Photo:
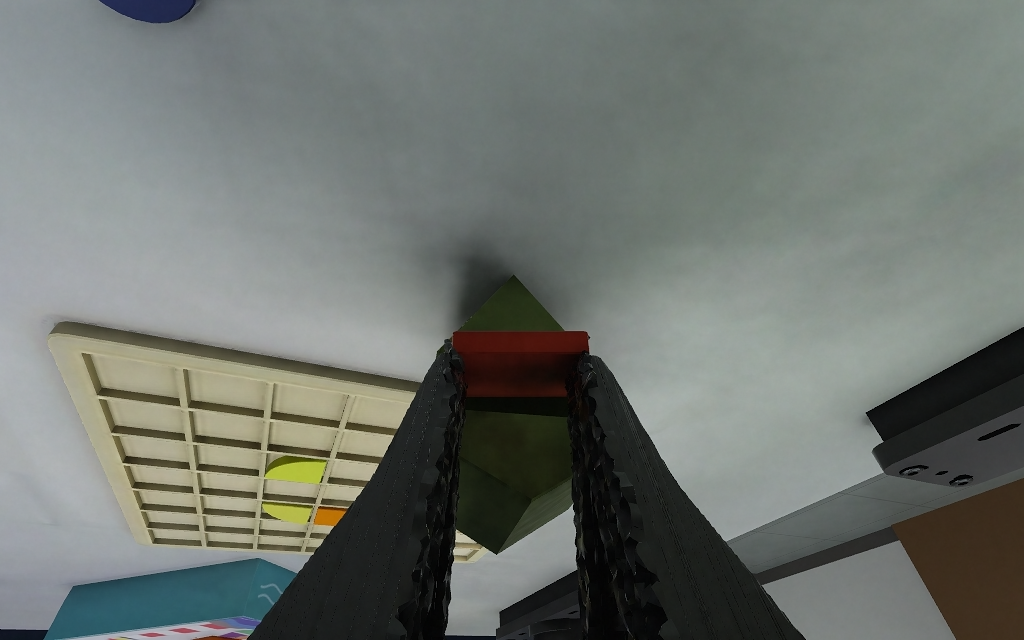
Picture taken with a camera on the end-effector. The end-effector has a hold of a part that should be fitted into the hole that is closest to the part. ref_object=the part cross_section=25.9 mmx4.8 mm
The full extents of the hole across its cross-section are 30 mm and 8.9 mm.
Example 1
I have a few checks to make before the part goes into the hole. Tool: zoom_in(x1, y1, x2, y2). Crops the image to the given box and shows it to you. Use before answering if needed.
zoom_in(390, 250, 660, 520)
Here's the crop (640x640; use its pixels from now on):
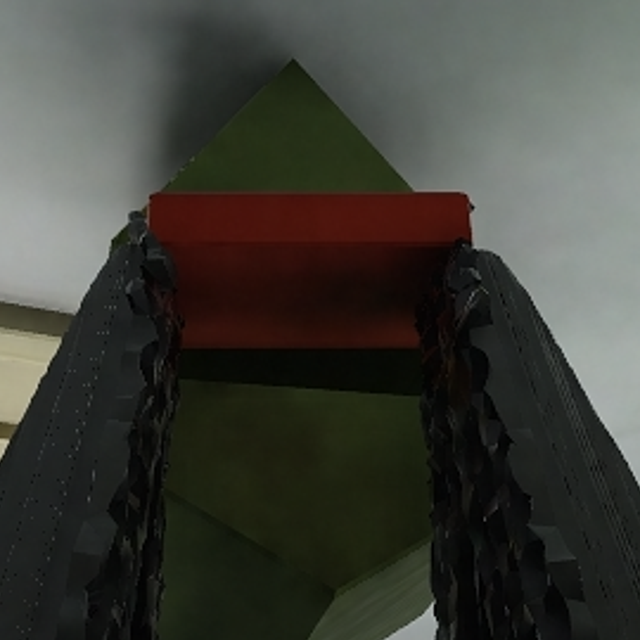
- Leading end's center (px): (296, 325)
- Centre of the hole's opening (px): (316, 352)
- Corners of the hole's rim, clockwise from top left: (176, 305), (445, 328), (457, 399), (175, 378)
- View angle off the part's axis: 19°
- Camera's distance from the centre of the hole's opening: 11.9 cm
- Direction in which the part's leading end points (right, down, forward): [-0.04, 0.46, 0.89]
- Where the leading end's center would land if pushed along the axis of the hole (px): (282, 361)
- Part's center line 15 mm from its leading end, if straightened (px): (334, 233)
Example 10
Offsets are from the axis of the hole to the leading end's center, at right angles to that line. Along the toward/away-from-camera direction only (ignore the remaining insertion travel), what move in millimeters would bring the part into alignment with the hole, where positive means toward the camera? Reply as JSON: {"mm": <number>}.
{"mm": -2.7}
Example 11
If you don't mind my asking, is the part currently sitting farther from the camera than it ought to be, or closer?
closer
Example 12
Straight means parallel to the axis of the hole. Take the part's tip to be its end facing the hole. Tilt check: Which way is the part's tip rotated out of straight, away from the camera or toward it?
The tip is rotated 18° away from the camera.
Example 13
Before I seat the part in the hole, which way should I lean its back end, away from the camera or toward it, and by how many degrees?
Away from the camera, by 18 degrees.
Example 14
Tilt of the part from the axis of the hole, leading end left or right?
Right
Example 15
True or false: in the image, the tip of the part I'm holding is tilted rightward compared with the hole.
True
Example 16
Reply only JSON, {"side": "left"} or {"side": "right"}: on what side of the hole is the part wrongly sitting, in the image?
{"side": "left"}
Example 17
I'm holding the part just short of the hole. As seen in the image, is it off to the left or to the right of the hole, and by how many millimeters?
To the left, 3.0 mm
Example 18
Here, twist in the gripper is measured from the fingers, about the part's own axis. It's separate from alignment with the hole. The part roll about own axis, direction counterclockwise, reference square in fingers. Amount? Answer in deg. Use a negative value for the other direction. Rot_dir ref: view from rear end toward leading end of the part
2
